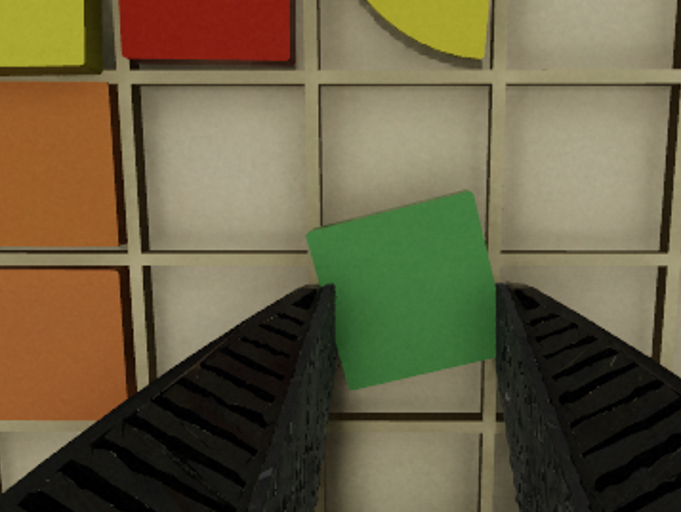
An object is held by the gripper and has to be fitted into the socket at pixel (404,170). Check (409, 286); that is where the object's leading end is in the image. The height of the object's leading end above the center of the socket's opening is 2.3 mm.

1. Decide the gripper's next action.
Turn the object 15° clockwise, as seen from its rear end. Move the object 0.8 mm to the left and 18.9 mm toward the top of the picture. Then push it straight in.
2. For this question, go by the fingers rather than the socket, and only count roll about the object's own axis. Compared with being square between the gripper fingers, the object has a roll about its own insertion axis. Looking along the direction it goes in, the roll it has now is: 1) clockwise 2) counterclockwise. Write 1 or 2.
2
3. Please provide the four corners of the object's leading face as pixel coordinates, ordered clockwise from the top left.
(310, 228), (469, 188), (505, 342), (352, 378)
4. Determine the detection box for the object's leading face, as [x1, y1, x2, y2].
[310, 188, 505, 378]
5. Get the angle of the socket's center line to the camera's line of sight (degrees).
1°
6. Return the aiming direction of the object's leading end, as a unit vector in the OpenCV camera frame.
[0.03, -0.14, 0.99]
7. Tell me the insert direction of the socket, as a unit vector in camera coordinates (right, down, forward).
[0.01, -0.13, 0.99]
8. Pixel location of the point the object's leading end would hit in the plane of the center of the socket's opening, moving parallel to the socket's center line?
(409, 282)
